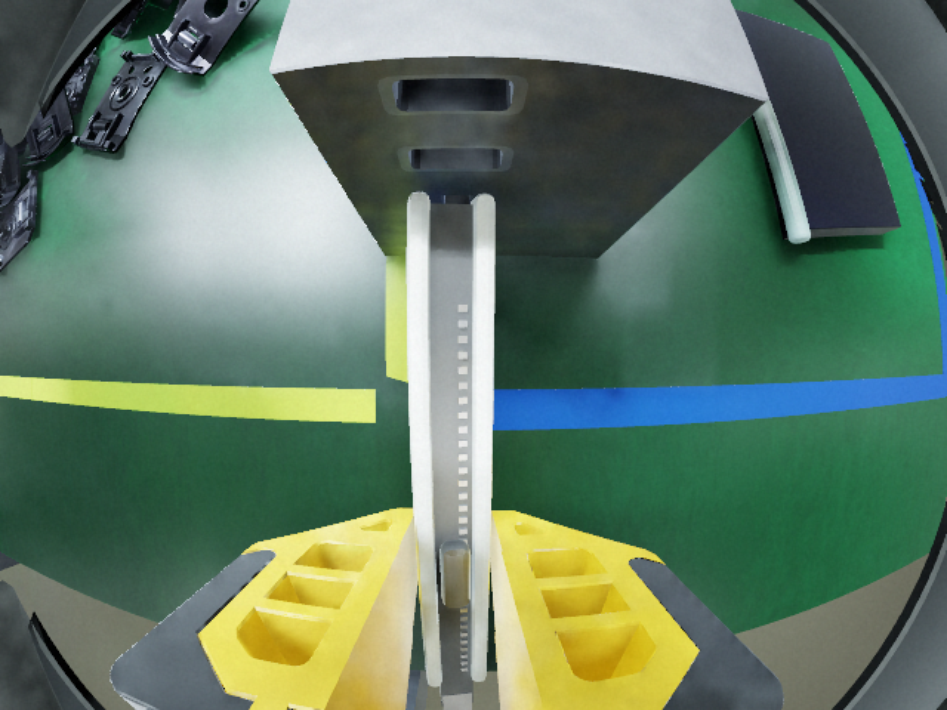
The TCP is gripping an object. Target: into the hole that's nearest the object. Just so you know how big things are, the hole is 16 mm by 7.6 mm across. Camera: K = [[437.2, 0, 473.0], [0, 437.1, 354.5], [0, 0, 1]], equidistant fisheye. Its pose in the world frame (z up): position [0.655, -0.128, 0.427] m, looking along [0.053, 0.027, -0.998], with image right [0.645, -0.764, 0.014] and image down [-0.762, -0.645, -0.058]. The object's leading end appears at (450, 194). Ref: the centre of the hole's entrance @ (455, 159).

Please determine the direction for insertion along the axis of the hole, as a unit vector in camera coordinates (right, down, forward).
[0.00, -1.00, 0.06]
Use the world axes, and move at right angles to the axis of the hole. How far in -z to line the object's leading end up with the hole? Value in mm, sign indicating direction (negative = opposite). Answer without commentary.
-4.8
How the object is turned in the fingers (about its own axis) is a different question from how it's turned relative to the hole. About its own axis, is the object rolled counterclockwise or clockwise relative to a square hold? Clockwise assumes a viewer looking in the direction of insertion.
Clockwise
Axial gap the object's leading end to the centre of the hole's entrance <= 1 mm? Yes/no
No
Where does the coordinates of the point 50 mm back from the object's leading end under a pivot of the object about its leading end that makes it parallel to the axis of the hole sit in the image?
(449, 479)
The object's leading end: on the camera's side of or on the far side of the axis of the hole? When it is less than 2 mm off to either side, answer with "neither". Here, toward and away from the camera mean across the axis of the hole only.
Far side
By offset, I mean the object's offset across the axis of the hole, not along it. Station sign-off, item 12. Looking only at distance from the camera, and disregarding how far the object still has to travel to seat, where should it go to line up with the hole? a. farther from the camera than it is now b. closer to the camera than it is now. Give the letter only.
b
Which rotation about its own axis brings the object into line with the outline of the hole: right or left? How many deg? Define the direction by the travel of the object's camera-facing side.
Left, 9°
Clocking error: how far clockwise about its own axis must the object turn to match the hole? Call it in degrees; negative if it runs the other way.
-9
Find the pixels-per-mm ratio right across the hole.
5.8
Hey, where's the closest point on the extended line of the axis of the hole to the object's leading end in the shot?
(455, 183)
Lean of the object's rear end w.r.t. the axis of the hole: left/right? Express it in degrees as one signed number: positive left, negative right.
0
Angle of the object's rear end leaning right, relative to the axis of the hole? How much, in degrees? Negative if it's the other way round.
0
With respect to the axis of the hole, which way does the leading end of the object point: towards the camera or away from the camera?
Towards
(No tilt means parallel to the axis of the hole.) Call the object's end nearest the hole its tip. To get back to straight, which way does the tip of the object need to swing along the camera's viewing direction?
Away from the camera
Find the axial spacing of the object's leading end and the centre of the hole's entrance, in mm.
4.8 mm
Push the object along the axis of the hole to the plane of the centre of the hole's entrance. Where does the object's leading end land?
(450, 171)
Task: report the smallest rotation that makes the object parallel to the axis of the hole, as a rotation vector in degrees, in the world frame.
[-8, 10, 0]
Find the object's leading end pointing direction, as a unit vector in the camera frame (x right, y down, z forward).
[0.00, -0.99, -0.17]
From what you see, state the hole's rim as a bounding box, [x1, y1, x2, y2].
[406, 148, 503, 169]
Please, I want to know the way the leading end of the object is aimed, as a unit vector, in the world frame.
[0.75, 0.63, 0.22]
